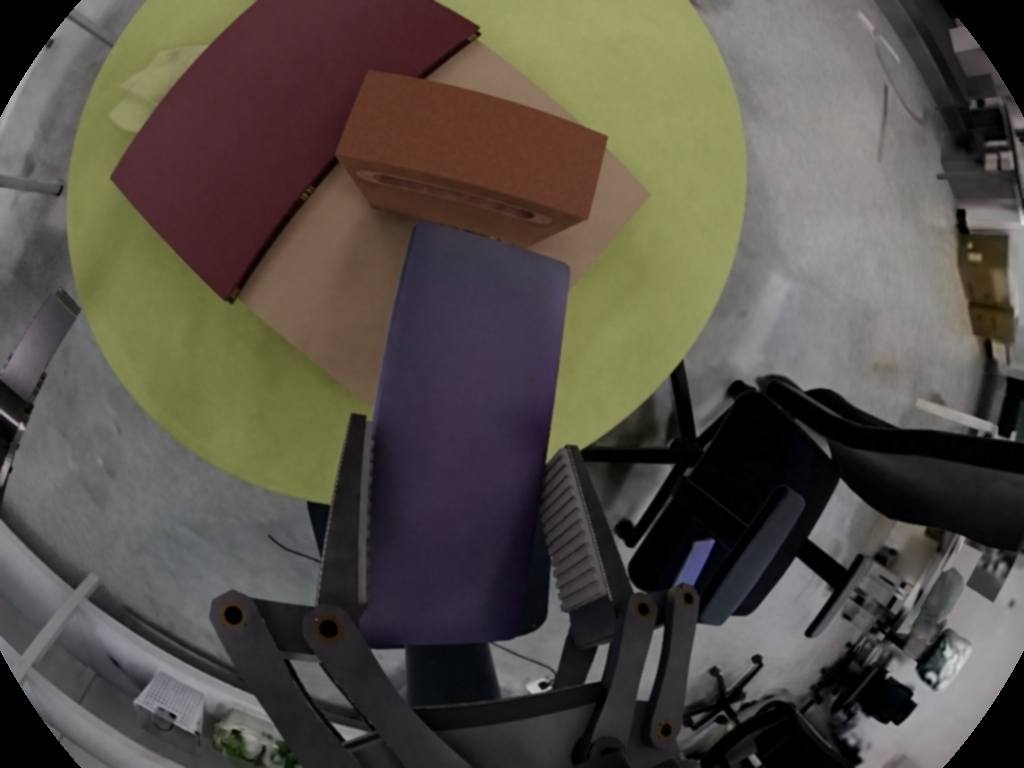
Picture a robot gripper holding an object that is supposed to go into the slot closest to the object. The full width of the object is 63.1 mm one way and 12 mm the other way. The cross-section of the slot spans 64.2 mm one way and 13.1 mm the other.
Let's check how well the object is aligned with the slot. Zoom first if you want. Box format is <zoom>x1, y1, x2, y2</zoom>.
<zoom>170, 148, 790, 768</zoom>
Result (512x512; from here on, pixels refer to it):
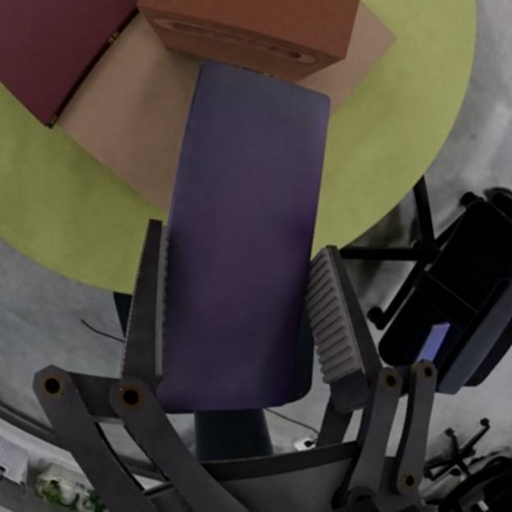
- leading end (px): (268, 78)
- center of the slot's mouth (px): (234, 39)
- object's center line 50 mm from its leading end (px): (250, 186)
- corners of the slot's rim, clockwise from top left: (166, 20), (303, 54), (296, 59), (170, 28)
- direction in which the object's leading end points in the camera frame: [0.14, -0.98, 0.11]
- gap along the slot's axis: 15.0 mm
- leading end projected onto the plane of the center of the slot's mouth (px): (277, 48)

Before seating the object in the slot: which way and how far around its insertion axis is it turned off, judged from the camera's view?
clockwise 9°

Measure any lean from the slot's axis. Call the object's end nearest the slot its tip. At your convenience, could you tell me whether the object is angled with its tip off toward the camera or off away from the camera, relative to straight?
Away

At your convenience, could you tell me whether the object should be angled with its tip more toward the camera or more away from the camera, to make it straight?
Toward

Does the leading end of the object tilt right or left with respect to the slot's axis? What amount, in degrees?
left, 3°

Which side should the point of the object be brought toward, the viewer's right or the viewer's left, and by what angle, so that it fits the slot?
The viewer's right, 3°

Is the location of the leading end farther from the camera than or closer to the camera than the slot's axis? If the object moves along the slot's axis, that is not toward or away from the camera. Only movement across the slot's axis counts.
closer
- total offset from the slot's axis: 20.2 mm
